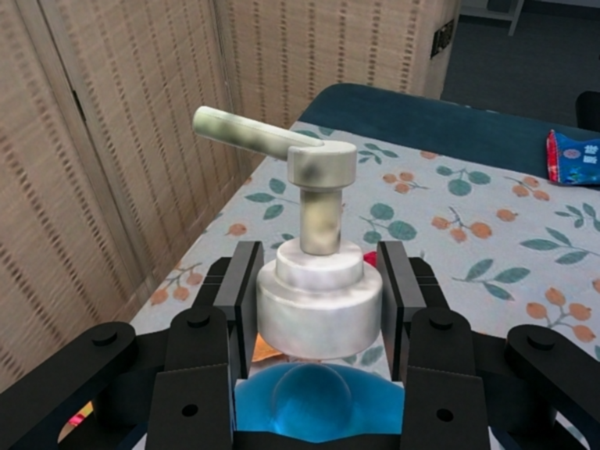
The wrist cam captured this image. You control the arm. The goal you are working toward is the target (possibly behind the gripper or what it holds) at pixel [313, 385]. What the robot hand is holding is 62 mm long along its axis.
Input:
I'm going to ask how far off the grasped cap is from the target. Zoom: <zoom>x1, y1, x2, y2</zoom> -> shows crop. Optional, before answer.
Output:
<zoom>170, 150, 470, 450</zoom>
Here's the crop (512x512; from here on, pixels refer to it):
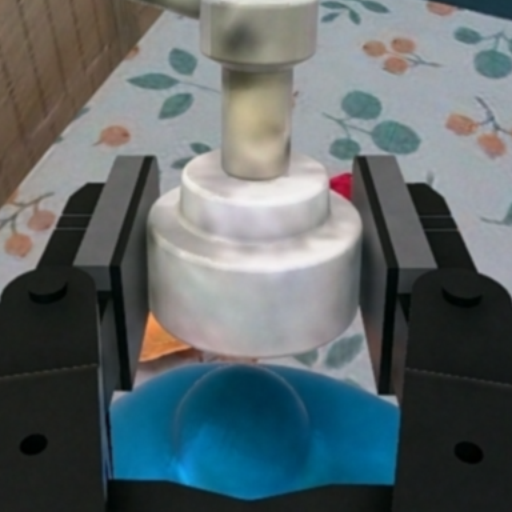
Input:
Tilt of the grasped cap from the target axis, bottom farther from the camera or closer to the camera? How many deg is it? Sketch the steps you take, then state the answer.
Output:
If it were straight, the grasped cap would be seen about 34° from end-on
It's seen about 59° from end-on
Its back end leans 59 - 34 = 25° farther from the camera, so its bottom points closer to the camera
Answer: closer, 25 degrees
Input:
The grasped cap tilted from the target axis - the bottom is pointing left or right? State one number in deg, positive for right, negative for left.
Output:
1
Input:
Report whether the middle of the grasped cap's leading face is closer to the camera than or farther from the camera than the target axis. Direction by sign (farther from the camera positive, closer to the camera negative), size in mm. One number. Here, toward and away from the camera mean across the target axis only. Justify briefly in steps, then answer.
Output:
Bottom at (252,298), target at (243,401)
Gap along the axis ≈ 40.3 mm
Pushed straight on, it lands at (246,409)
Its miss has a component of 7.2 px closer to the camera
Scale that way ≈ 4.52 px/mm
Offset = 7.2 / 4.52 = 1.6 mm
Answer: -1.6
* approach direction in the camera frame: [0.00, 0.72, 0.69]
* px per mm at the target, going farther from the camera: 4.5
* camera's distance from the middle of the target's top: 17.5 cm
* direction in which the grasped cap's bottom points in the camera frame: [-0.01, 0.94, 0.33]
